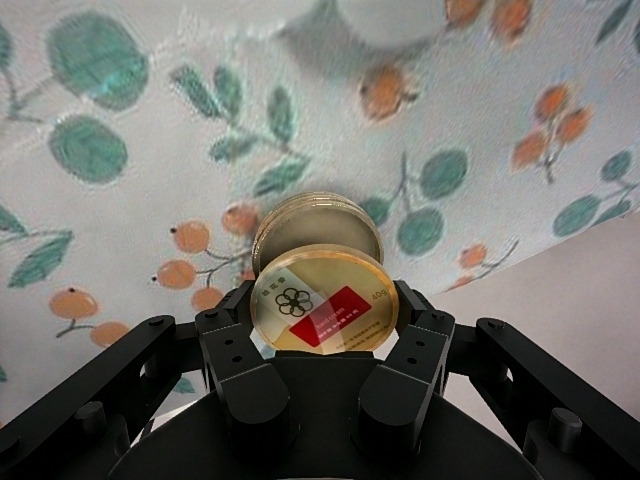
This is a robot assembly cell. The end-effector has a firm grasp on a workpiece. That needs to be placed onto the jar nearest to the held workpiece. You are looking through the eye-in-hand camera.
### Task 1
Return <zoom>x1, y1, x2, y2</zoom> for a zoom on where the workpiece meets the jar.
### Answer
<zoom>210, 130, 480, 400</zoom>
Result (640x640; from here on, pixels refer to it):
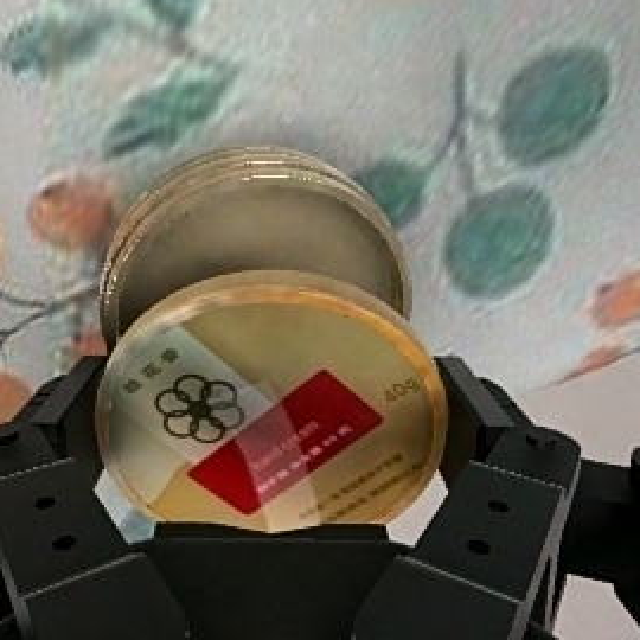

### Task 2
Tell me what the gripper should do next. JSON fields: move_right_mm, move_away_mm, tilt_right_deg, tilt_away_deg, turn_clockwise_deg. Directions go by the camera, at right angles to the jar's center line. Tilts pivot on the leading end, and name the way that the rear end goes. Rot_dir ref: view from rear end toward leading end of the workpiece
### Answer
{"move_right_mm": 5.2, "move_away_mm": -14.6, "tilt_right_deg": 11, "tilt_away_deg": 1, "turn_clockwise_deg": 0}

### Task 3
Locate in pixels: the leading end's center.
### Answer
(270, 417)

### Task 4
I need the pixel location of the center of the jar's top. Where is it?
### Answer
(264, 324)

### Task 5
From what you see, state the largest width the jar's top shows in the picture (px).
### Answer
315

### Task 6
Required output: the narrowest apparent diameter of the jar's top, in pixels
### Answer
263

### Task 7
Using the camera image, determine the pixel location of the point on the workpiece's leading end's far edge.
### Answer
(308, 529)

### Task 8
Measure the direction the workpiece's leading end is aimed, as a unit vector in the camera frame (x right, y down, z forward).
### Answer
[0.01, -0.47, 0.88]

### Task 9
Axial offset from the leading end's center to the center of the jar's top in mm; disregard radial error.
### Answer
13.4 mm

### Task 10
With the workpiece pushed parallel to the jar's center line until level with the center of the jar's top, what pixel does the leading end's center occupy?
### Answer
(259, 380)

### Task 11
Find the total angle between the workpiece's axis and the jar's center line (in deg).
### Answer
11
